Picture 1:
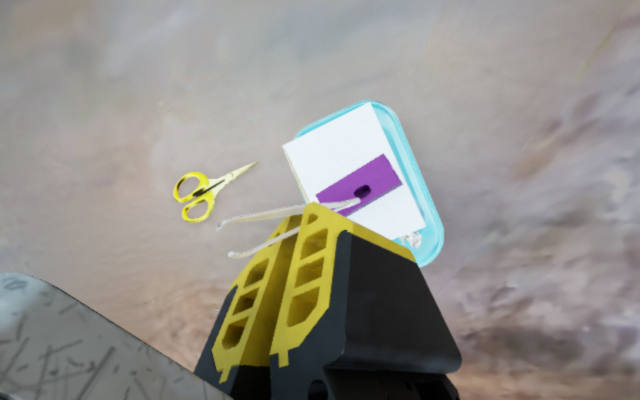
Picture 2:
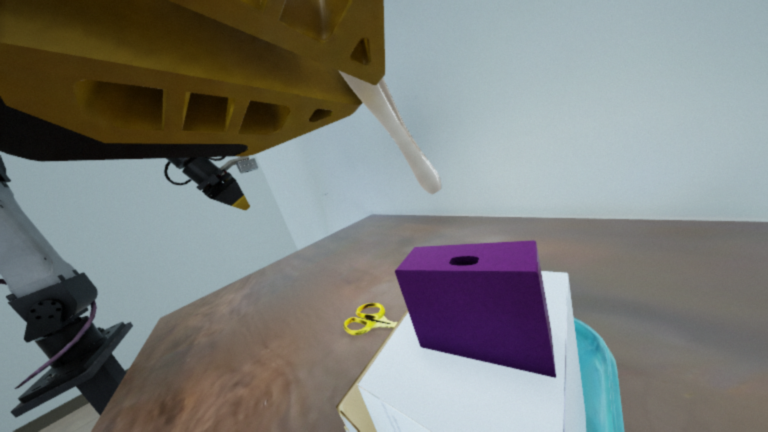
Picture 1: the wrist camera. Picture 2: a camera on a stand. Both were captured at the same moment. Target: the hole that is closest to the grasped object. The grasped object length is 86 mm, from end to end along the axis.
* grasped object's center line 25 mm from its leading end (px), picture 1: (331, 208)
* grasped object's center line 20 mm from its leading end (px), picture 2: (401, 135)
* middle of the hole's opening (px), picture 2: (463, 260)

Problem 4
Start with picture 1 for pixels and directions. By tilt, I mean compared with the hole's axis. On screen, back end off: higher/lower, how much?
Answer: Lower, 7°

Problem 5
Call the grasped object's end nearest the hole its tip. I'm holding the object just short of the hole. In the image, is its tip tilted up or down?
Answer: Up
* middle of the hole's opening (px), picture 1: (362, 192)
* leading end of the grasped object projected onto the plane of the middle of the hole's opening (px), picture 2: (457, 268)

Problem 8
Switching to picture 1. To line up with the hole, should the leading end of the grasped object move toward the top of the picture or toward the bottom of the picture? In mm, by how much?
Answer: 4.6 mm up
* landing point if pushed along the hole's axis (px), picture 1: (364, 200)
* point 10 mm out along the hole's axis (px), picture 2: (456, 234)

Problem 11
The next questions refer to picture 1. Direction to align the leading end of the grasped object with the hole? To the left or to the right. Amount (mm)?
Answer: 1.5 mm left

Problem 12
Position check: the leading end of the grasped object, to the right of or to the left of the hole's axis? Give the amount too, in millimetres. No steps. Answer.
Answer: 1.5 mm right
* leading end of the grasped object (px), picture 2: (436, 191)
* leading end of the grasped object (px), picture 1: (357, 200)
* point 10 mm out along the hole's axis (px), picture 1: (359, 191)

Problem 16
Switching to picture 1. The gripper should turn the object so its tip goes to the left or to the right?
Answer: So the tip goes to the left.

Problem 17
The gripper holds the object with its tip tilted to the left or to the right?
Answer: The tip is tilted to the right.
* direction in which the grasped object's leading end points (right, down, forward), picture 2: [0.53, 0.85, -0.01]

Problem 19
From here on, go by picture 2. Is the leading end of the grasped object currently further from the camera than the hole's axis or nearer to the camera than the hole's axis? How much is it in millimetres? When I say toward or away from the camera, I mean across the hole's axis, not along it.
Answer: 4.0 mm nearer

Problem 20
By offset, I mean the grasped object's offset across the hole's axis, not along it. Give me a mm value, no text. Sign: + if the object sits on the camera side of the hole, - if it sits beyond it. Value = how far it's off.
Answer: 4.0
